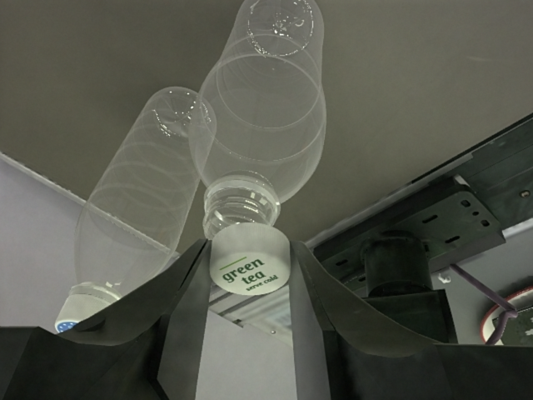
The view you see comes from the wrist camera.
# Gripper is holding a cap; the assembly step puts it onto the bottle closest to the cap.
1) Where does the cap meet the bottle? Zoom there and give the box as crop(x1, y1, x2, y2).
crop(160, 170, 330, 340)
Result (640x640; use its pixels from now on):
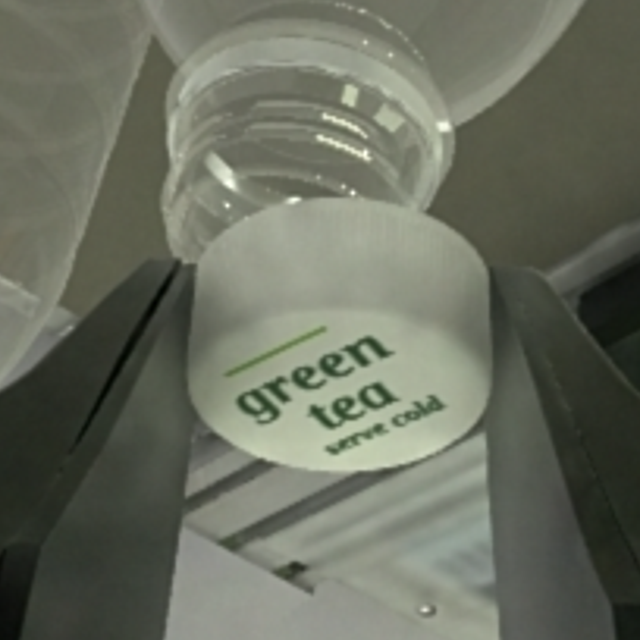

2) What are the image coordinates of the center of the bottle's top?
(284,248)

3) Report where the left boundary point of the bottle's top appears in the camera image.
(164,225)

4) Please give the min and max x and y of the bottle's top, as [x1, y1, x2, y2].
[167, 166, 402, 322]

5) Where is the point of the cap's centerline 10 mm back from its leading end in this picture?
(339,375)

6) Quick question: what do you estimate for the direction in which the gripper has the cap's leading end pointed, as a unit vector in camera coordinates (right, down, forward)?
[0.00, -0.72, 0.70]

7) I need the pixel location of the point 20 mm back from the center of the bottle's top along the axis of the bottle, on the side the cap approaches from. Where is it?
(248,412)

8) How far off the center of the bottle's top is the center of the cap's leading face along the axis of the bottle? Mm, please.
3 mm

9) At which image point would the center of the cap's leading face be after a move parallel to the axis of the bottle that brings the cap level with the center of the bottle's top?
(346,270)

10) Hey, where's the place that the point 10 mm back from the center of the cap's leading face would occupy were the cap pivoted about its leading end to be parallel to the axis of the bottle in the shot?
(328,373)

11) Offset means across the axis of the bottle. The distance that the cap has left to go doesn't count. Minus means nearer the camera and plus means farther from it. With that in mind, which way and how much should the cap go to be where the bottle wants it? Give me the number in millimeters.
-2 mm

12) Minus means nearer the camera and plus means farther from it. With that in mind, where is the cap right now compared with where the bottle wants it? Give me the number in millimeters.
+2 mm

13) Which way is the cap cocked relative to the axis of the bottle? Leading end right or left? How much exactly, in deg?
7° left
